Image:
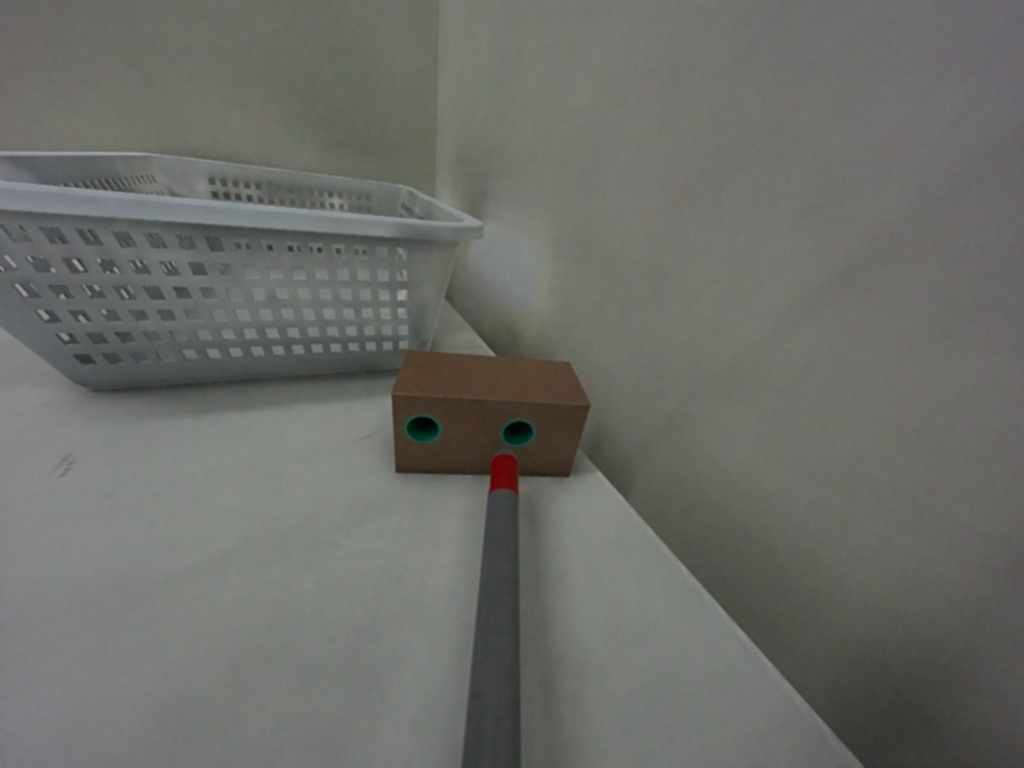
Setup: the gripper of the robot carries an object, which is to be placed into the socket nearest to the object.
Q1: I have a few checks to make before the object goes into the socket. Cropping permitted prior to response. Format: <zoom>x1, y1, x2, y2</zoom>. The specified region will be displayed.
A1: <zoom>410, 400, 570, 560</zoom>
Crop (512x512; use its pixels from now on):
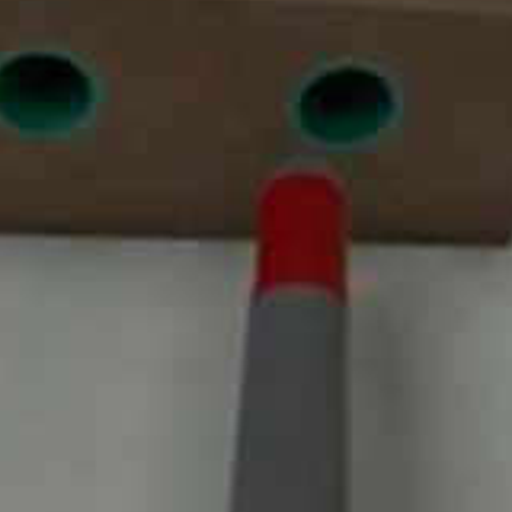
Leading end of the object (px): (304, 174)
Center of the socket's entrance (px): (346, 106)
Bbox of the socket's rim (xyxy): [298, 68, 393, 143]
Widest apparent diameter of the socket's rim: 96 px
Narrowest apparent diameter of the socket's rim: 74 px
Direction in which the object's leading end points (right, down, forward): [0.01, -0.46, 0.89]
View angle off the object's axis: 39°
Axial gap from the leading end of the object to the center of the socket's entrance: 14 mm
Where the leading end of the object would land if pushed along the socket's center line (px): (297, 107)
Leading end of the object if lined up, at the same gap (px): (357, 172)

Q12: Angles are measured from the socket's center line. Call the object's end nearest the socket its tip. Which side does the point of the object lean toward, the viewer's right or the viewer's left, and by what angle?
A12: The viewer's right, 6°

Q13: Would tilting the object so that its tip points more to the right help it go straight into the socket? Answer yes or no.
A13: no

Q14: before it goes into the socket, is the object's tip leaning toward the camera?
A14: no

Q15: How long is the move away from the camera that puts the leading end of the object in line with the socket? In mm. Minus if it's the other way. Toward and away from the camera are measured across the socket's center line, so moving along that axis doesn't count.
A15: 1

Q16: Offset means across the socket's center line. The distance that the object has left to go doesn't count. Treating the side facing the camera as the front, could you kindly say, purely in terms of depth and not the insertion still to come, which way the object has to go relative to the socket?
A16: Toward the back
